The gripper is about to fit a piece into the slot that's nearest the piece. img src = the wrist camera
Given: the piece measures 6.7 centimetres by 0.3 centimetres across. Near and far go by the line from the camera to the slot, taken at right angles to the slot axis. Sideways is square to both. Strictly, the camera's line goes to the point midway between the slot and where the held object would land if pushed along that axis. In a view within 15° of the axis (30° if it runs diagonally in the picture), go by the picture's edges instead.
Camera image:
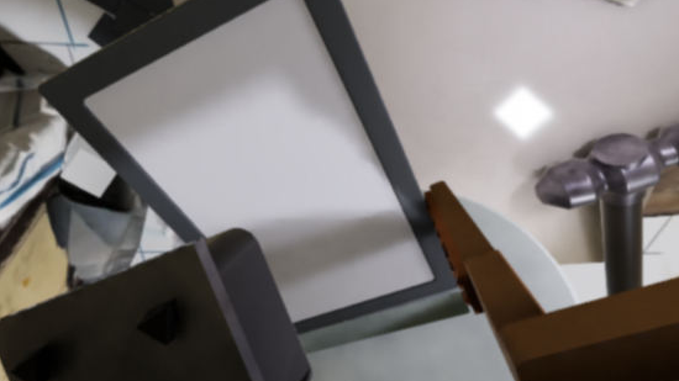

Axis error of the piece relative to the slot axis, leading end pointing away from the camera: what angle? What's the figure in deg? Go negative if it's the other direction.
-0.3

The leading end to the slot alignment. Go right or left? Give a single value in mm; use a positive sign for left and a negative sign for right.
4.0

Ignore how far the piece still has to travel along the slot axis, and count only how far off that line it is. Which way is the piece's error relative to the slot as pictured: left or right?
Right

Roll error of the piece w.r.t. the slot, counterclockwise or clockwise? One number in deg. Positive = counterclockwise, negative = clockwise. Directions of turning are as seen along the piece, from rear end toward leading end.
1.6

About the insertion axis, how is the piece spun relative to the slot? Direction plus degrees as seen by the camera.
CCW 1.6°

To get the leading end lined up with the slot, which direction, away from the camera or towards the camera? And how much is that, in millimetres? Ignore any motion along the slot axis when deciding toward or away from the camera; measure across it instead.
Towards, 2.2 mm

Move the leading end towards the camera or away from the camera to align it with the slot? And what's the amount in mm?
Towards, 2.2 mm
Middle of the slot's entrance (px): [361, 328]
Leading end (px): [364, 311]
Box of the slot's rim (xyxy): [270, 290, 470, 363]
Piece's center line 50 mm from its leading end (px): [301, 220]
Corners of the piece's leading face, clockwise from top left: [280, 333], [456, 280], [459, 287], [280, 340]
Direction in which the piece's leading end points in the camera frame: [0.45, 0.71, 0.54]
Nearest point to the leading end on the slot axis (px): [358, 323]
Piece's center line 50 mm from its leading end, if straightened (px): [301, 220]
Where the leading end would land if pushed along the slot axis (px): [367, 317]
